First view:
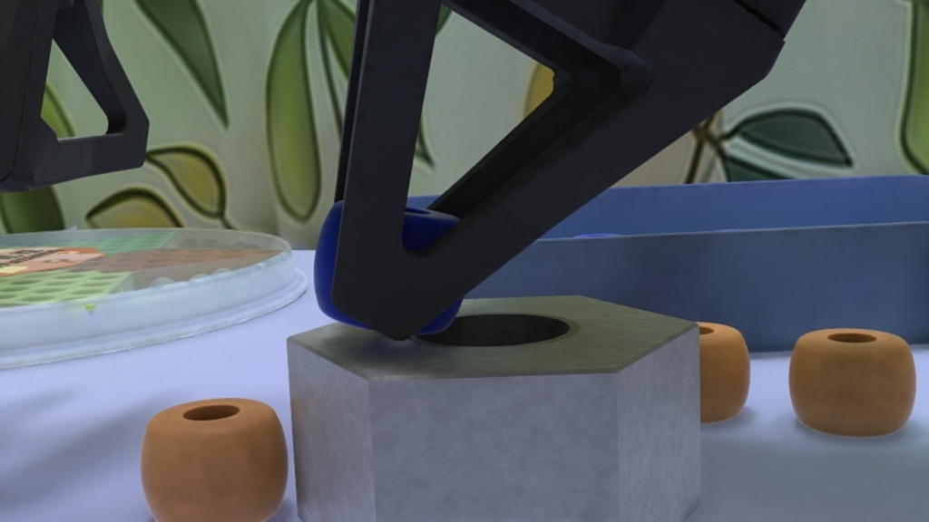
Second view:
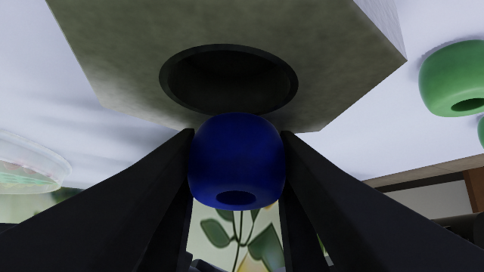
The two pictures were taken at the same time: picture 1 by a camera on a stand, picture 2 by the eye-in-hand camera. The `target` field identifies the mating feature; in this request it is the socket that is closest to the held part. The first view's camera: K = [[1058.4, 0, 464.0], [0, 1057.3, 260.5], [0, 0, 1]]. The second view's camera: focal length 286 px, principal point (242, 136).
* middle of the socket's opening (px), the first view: (491, 329)
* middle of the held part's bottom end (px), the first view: (383, 321)
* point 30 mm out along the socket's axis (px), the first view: (485, 172)
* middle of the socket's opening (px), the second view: (229, 88)
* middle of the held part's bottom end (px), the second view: (237, 133)
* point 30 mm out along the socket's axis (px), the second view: (222, 213)
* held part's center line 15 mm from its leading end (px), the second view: (236, 177)
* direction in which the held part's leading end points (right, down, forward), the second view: [0.01, -0.84, 0.54]
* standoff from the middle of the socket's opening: 3.5 mm
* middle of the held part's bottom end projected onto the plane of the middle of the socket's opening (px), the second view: (238, 123)
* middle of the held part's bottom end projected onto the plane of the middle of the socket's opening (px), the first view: (384, 339)

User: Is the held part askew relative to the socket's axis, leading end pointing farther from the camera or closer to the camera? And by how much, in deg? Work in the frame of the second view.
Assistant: 11° farther

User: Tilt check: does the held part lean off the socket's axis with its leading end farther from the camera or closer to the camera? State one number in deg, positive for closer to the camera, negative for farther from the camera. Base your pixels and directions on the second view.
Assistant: -11

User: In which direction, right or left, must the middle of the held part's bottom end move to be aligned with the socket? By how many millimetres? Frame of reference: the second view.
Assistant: 2.9 mm left

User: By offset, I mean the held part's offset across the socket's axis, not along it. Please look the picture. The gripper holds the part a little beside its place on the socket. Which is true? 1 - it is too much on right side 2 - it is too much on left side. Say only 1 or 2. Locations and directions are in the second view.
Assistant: 1

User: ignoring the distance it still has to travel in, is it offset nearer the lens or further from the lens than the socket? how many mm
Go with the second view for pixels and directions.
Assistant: further from the lens, 20.7 mm

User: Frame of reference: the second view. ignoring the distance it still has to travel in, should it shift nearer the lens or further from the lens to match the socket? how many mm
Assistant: nearer the lens, 20.7 mm
